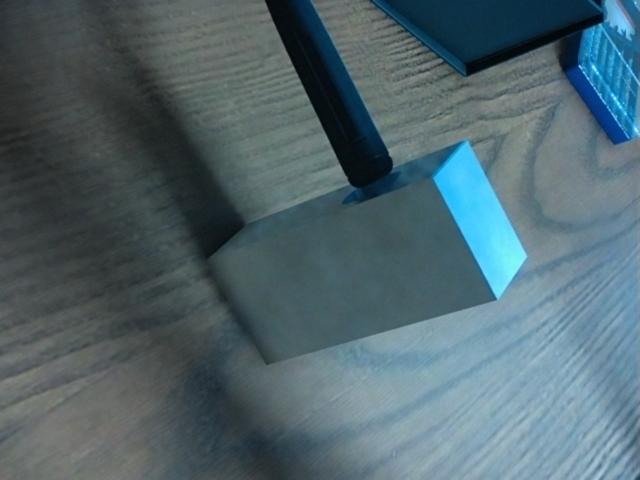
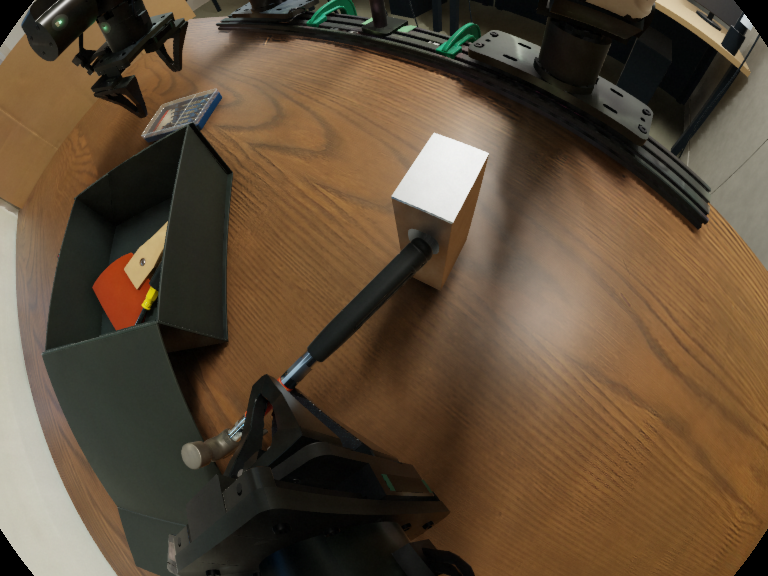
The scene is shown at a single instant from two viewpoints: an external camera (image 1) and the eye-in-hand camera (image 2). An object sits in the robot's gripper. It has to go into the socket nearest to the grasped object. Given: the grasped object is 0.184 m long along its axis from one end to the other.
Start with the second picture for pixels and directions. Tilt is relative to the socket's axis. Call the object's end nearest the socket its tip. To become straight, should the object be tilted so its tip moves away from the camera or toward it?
It should be tilted so its tip moves away from the camera.
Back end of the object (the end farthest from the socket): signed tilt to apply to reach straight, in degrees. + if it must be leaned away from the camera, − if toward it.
-14°
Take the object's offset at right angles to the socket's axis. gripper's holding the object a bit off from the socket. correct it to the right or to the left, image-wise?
to the left
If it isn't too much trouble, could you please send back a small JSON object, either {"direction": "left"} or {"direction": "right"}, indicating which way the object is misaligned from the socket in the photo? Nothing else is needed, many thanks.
{"direction": "right"}
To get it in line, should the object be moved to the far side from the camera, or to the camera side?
To the far side from the camera, 5.6 mm.
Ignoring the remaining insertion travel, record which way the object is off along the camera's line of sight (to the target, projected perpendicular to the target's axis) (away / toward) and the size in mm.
Toward, 5.6 mm
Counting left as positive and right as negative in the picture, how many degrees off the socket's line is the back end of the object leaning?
16°
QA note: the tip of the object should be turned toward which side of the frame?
Left
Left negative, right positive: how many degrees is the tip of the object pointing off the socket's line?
16°
